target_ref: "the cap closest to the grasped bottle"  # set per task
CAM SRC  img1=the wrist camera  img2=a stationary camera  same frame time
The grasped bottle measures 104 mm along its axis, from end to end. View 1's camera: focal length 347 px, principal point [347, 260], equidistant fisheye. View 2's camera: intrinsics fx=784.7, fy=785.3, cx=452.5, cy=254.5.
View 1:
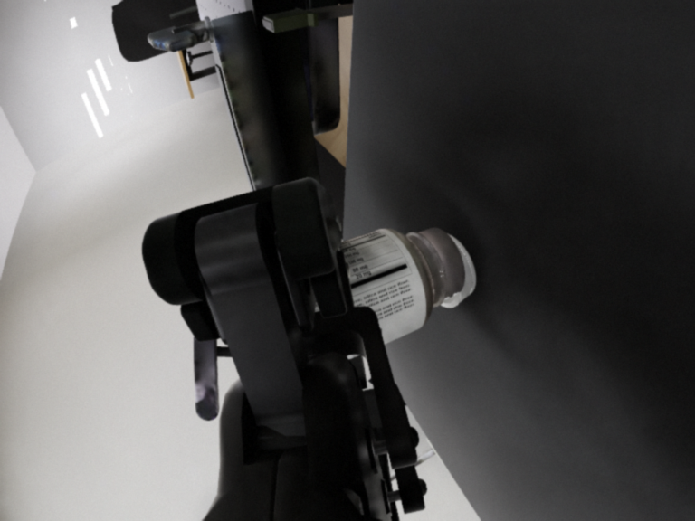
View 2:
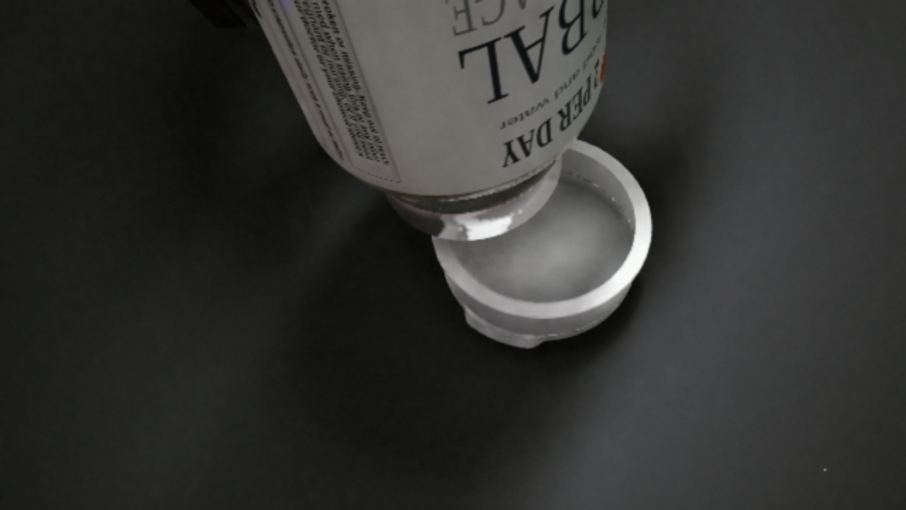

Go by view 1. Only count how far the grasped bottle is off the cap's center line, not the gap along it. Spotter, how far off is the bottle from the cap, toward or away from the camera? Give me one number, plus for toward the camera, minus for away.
+17 mm
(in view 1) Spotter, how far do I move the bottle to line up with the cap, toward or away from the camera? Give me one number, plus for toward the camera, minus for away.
-17 mm
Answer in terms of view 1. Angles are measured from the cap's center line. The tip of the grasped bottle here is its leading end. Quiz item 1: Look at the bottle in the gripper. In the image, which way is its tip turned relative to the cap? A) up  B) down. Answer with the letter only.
B
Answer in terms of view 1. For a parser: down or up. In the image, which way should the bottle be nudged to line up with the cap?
down
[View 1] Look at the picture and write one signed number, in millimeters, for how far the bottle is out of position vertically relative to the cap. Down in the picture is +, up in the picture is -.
-4 mm
